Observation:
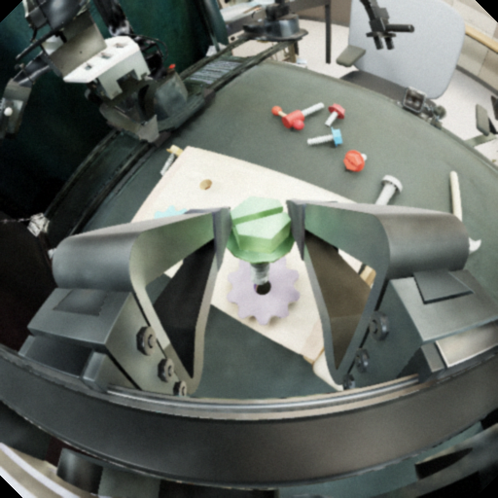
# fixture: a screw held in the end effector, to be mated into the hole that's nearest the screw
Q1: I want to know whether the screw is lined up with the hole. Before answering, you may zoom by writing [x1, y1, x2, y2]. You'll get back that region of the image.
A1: [210, 210, 310, 310]
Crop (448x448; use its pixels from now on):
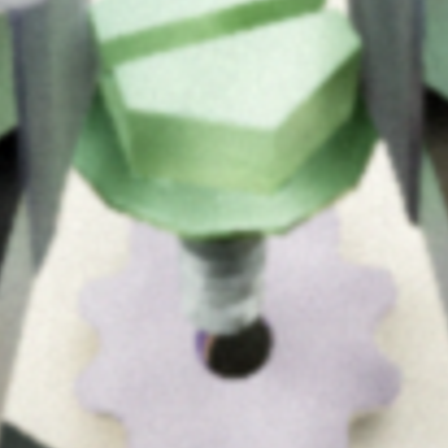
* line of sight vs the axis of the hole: 13.1 degrees
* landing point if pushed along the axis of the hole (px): [229, 320]
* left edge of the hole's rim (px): [195, 342]
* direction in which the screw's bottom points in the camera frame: [0.04, 0.58, 0.82]
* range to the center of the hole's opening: 16.1 cm
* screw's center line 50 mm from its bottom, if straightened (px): [144, 192]
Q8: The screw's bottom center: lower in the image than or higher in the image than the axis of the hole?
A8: higher
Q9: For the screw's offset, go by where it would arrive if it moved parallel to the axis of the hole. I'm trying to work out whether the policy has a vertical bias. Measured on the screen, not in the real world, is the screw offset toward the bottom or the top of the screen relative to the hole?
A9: Top
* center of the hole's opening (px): [233, 341]
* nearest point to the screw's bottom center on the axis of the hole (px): [222, 325]
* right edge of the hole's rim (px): [272, 339]
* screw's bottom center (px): [218, 303]
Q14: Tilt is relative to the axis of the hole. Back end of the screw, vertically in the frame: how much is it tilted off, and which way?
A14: 15.2°, up
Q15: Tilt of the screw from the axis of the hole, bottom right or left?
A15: left
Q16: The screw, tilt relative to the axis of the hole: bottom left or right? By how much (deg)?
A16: left, 8.2 degrees
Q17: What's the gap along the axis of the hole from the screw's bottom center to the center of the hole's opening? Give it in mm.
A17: Hard to tell when looking along the axis: probably 6 to 23 mm. A side view would help.
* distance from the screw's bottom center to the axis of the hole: 3 mm
